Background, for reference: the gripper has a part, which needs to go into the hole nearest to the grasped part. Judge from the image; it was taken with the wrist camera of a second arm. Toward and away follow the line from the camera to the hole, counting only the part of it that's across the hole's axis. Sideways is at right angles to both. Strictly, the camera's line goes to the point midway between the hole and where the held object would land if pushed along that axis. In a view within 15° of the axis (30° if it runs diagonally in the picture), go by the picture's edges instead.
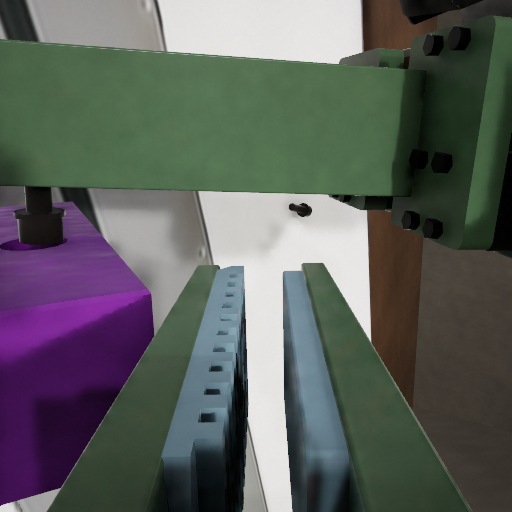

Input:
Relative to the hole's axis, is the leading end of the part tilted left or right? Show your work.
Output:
Leading end at (41, 240)
10 mm back along its center line: (38, 190)
If it were straight, that would be at (35, 190)
The difference has a component of 2.5 px right
At about 5.47 px/mm, that's 2.5 / 5.47 = 0.5 mm
Its tail end leans asin(0.5 / 10) = 3° that way, so its leading end points left
=> left
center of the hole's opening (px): (34, 243)
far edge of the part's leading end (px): (41, 235)
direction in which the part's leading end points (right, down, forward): [-0.03, 0.97, 0.25]
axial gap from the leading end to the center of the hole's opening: 0.5 mm
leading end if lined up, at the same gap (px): (33, 240)
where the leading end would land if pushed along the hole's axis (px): (42, 242)
